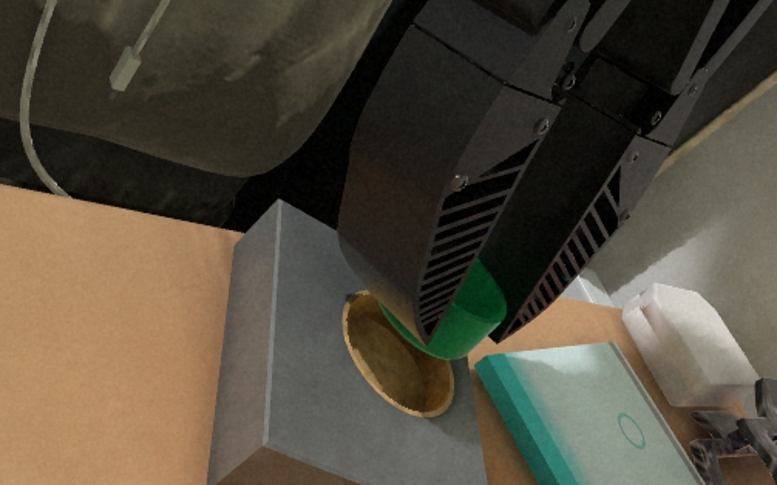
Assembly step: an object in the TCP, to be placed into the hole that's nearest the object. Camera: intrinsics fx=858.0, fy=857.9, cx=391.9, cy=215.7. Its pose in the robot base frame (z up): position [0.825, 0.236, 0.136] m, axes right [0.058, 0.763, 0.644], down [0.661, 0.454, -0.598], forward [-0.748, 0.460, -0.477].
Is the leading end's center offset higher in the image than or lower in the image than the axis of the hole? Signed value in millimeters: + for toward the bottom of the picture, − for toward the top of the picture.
-3.9
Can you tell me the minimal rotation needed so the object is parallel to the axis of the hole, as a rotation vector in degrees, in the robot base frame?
[-3, 6, 0]
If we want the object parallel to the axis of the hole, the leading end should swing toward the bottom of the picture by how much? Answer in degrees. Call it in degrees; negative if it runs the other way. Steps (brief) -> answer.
Leading end at [420, 313]
10 mm back along its center line: [445, 287]
If it were straight, that would be at [447, 291]
The difference has a component of 4.2 px toward the top of the picture
At about 4.15 px/mm, that's 4.2 / 4.15 = 1.0 mm
Its rear end leans asin(1.0 / 10) = 6° that way, so its leading end points toward the bottom of the picture
=> -6
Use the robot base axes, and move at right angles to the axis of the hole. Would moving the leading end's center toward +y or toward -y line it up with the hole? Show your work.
Move toward the bottom of the picture ≈ 3.9 mm, along [0.63, 0.77, 0.00]
Move further from the camera ≈ -10.1 mm, along [-0.77, 0.63, 0.00]
y: 3.9 × 0.77 + -10.1 × 0.63 = -3.4 mm
=> -y
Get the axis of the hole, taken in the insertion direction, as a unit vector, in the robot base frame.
[0.00, 0.00, -1.00]
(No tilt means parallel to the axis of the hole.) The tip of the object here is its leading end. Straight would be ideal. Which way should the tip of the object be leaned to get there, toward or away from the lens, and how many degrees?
Away from the lens, 3°
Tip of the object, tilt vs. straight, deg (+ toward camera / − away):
3°
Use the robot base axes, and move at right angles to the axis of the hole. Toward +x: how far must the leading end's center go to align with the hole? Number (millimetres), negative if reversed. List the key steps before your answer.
Move toward the bottom of the picture ≈ 3.9 mm, along [0.63, 0.77, 0.00]
Move further from the camera ≈ -10.1 mm, along [-0.77, 0.63, 0.00]
x: 3.9 × 0.63 + -10.1 × -0.77 = 10.2 mm
=> 10.2
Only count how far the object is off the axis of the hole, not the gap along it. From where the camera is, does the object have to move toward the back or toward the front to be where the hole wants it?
front
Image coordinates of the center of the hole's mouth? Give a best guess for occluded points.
[400, 350]
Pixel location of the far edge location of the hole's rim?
[427, 328]
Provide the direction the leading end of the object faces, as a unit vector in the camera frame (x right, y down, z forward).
[-0.60, 0.68, 0.42]
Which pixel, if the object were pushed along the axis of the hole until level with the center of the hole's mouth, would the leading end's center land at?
[407, 324]
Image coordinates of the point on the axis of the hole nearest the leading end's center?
[413, 340]
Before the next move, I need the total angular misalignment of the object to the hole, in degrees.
6°
